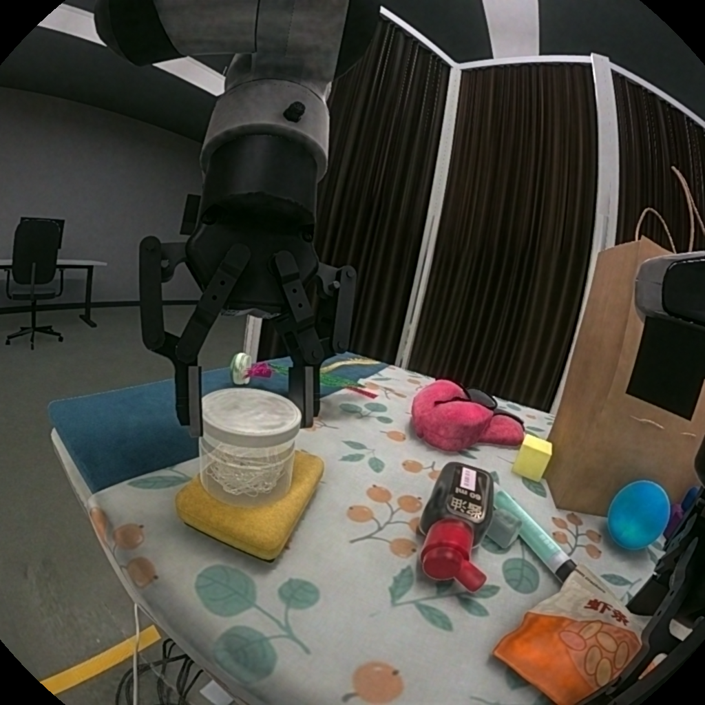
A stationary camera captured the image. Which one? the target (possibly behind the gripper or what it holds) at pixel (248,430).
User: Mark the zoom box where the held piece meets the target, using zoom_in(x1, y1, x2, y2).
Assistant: zoom_in(160, 340, 350, 530)
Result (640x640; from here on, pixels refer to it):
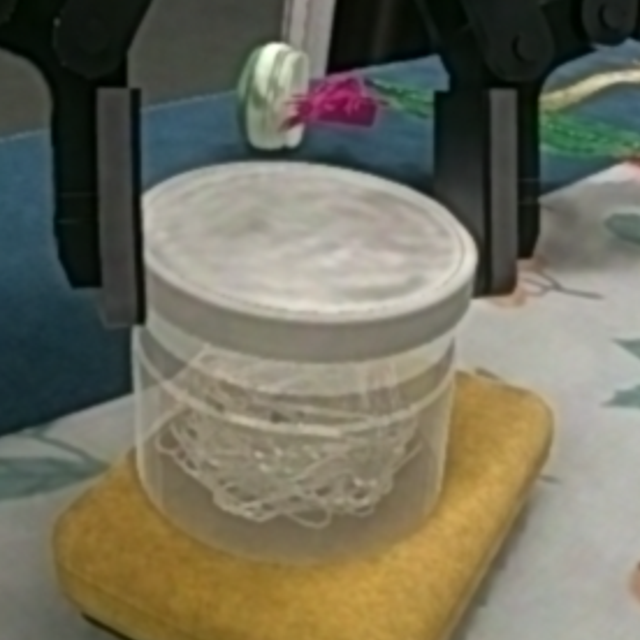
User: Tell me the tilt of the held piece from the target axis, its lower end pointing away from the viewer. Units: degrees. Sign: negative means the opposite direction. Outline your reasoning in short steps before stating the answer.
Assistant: Lower end at (300, 269)
10 mm back along its center line: (303, 217)
If it were straight, that would be at (304, 217)
The difference has a component of 0.1 px toward the viewer
At about 2.44 px/mm, that's 0.1 / 2.44 = 0.0 mm
Its back end leans asin(0.0 / 10) = 0° that way
Answer: 0
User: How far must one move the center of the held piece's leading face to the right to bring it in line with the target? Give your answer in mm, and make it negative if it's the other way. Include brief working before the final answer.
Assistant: Lower end at (300, 269), target at (297, 303)
Gap along the axis ≈ 6.8 mm
Pushed straight on, it lands at (297, 302)
Its miss has a component of 0.2 px to the right
Scale that way ≈ 5.58 px/mm
Offset = 0.2 / 5.58 = 0.0 mm
Answer: 0.0
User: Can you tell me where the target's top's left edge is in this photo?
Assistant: (138, 286)
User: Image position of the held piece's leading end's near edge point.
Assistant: (294, 363)
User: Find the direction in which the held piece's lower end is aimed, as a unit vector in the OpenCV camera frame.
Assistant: [-0.19, 0.96, 0.22]
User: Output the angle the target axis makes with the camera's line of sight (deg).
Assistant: 61
